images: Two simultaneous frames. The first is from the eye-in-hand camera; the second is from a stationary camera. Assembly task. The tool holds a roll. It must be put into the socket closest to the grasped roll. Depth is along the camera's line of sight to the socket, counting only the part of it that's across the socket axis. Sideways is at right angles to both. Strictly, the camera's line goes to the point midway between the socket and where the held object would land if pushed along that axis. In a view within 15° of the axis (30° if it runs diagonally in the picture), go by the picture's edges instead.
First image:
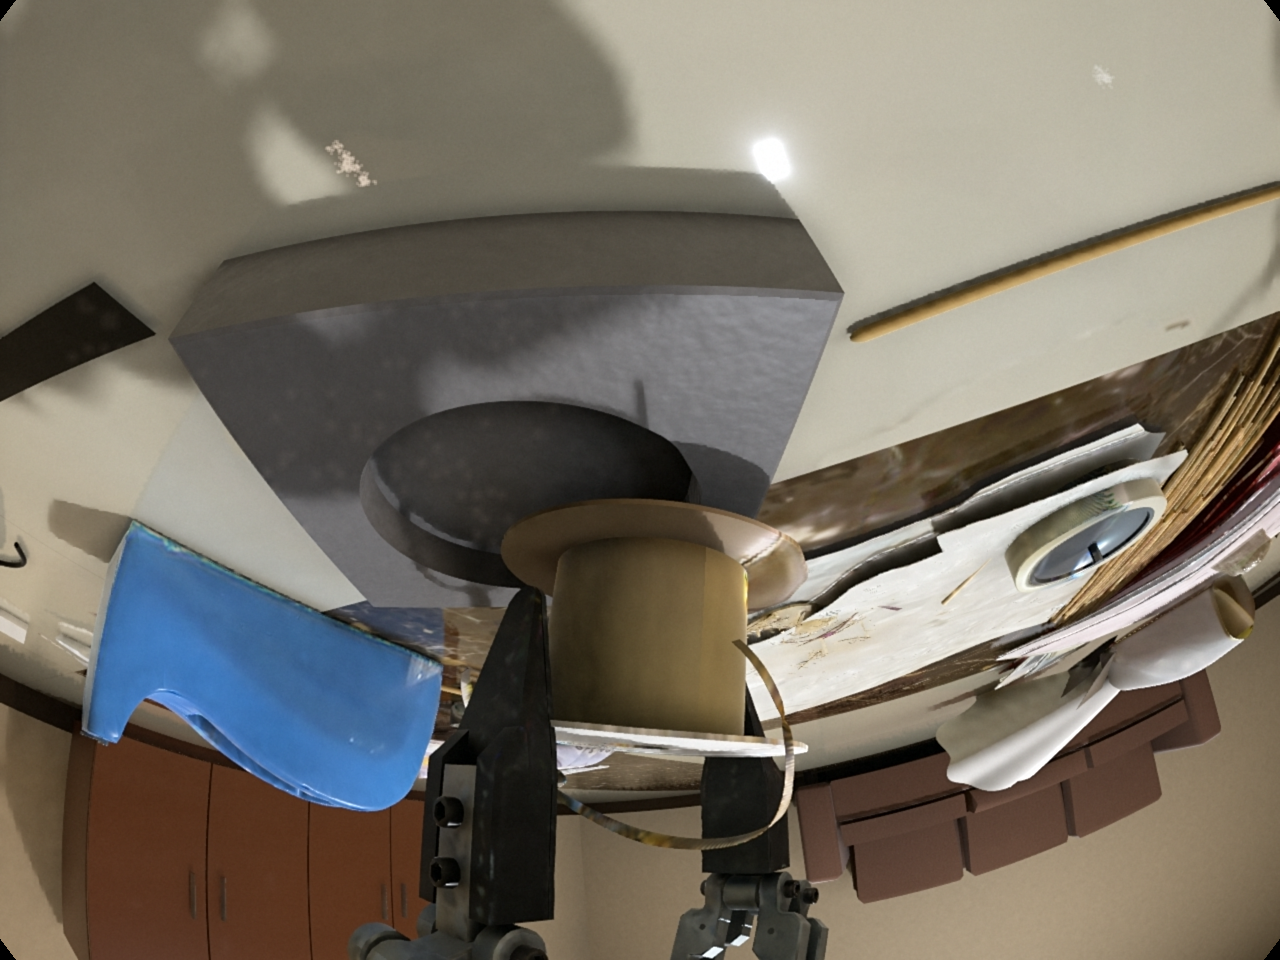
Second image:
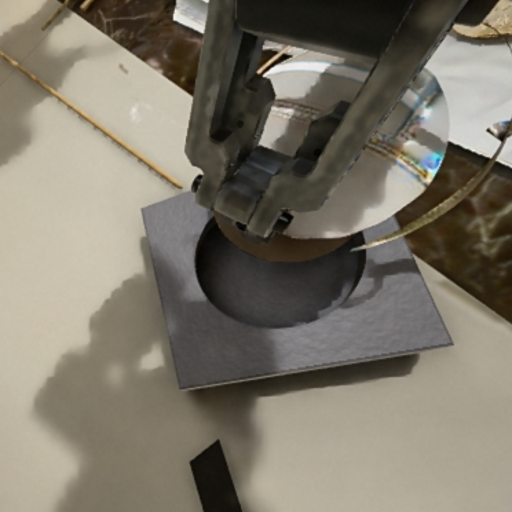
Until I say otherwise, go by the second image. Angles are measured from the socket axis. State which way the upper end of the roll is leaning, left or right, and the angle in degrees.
Right, 8.8 degrees

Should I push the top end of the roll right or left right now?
Left

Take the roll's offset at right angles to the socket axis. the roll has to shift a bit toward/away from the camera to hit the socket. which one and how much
toward, 32.4 mm

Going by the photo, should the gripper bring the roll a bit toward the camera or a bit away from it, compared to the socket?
A bit toward the camera, 32.4 mm.

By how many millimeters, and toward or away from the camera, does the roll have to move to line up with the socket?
32.4 mm toward the camera.

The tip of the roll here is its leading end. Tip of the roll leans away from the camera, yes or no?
Yes

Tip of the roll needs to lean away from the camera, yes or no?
No
